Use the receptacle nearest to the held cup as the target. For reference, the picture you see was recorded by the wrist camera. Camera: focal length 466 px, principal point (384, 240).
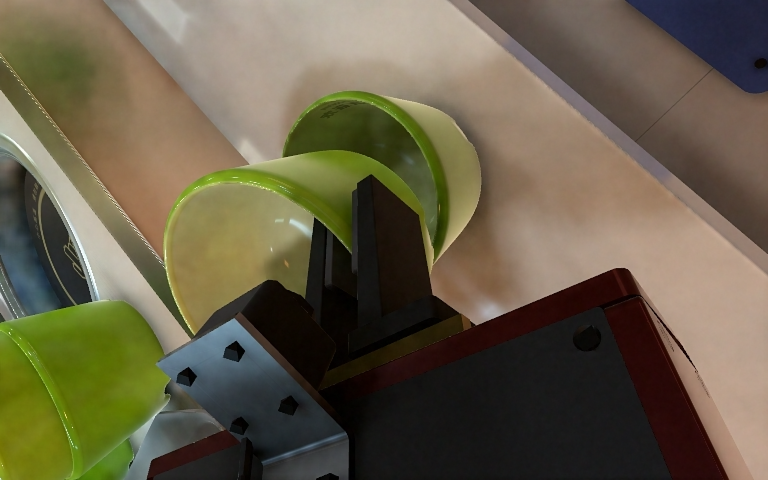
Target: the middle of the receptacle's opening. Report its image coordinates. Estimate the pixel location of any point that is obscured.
(351, 200)
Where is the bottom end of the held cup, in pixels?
(350, 236)
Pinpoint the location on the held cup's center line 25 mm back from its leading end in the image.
(325, 258)
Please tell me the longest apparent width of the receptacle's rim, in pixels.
194
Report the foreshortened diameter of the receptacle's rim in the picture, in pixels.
148
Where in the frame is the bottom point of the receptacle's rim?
(387, 288)
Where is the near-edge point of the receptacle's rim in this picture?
(428, 166)
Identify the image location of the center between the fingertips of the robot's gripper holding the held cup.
(367, 215)
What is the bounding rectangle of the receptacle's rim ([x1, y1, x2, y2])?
[281, 100, 436, 289]
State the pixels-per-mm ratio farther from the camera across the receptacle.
1.4
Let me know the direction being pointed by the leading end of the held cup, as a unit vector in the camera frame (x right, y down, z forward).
[0.42, -0.42, 0.81]
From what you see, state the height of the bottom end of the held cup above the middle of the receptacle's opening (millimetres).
13
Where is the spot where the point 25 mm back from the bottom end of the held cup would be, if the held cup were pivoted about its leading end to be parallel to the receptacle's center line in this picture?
(318, 251)
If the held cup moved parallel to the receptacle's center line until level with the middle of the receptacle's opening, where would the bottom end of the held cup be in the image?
(365, 229)
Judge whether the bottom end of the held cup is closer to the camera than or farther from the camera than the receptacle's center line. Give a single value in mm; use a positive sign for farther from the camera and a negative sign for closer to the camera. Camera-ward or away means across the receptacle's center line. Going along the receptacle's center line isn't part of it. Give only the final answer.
-2
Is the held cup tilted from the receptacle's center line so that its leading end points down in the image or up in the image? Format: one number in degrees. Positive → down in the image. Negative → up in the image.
-9.9
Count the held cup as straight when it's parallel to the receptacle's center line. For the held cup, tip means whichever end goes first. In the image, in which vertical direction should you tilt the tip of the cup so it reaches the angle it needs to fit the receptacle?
Down
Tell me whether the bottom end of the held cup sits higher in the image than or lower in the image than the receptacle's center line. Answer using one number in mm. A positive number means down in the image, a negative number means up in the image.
18
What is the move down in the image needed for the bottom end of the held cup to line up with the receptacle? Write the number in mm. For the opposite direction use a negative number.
-18
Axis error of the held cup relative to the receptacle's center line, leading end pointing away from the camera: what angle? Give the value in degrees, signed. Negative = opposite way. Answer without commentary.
4.8
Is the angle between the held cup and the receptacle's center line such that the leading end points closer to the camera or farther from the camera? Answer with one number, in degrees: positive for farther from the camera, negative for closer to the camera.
4.8
